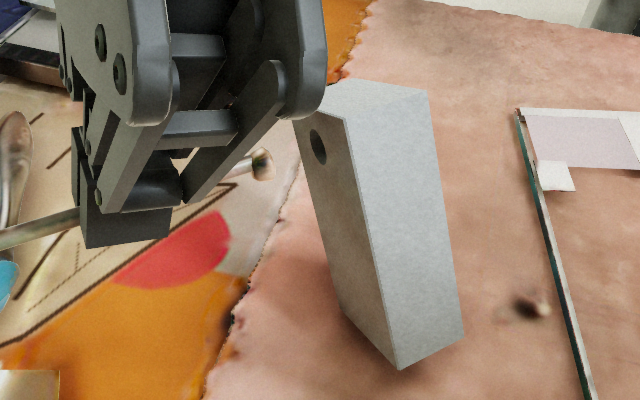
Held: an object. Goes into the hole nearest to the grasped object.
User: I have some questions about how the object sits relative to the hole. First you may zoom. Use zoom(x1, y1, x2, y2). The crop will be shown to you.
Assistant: zoom(210, 40, 400, 230)
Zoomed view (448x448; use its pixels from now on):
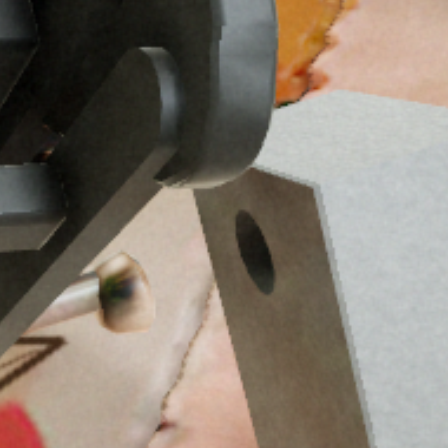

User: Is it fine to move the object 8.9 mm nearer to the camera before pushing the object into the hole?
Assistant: No. That move goes the wrong way. Move the object 8.9 mm further from the camera. Then push it straight in.

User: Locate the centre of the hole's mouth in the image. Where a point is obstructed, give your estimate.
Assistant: (254, 252)

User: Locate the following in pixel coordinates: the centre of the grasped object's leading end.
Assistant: (143, 287)

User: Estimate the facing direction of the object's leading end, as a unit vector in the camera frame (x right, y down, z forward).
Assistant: [0.90, -0.31, 0.32]

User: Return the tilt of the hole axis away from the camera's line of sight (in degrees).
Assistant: 71

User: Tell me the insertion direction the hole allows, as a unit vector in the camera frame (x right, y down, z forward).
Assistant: [0.89, -0.35, 0.29]

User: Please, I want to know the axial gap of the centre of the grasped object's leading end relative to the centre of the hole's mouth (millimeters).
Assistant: 16.4

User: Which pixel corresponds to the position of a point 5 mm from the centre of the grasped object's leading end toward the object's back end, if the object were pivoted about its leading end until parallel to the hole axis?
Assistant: (100, 302)

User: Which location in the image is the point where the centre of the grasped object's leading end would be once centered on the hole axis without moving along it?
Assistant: (128, 297)

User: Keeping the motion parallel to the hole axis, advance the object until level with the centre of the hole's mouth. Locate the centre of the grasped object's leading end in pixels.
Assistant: (276, 240)
